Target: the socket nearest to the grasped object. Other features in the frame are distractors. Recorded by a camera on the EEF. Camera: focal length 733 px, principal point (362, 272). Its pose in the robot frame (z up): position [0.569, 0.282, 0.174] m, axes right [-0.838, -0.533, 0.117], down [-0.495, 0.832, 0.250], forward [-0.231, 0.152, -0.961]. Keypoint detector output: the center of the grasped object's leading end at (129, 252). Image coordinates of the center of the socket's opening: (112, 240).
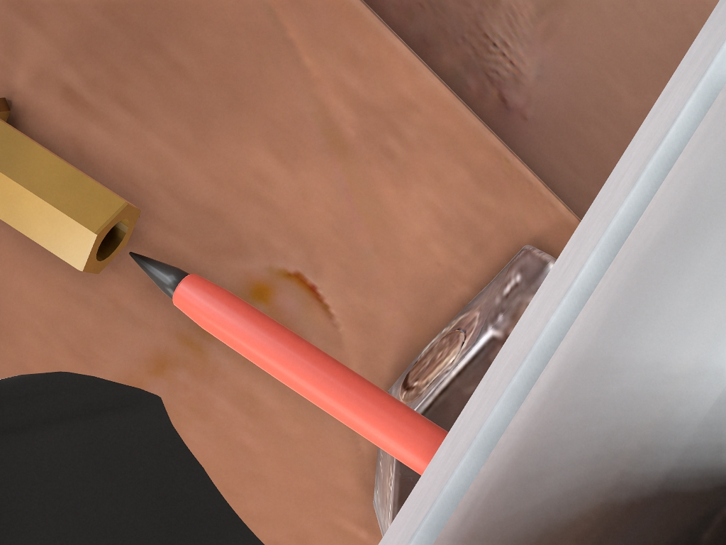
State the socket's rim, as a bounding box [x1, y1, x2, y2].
[96, 218, 128, 261]
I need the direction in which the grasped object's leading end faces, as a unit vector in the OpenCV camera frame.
[-0.84, -0.52, 0.19]
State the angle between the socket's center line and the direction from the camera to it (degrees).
72
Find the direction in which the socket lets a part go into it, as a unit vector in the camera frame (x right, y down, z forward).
[-0.84, -0.54, 0.02]
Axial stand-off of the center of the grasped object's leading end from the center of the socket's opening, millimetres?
2.7 mm
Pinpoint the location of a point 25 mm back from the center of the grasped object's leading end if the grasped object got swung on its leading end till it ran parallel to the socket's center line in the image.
(234, 320)
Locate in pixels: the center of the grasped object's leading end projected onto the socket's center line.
(124, 247)
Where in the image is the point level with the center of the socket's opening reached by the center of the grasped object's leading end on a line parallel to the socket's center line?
(118, 245)
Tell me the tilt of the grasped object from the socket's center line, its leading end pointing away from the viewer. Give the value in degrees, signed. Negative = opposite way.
+10
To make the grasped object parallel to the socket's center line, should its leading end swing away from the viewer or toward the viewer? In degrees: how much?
10 degrees toward
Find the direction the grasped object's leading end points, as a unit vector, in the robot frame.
[0.91, 0.04, -0.41]
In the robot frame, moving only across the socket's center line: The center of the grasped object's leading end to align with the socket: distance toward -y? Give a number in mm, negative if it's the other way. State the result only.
+1.7
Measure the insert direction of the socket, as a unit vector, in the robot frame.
[0.97, 0.00, -0.25]
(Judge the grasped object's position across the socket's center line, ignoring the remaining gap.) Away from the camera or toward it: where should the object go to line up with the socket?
Toward it
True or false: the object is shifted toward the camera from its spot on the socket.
False
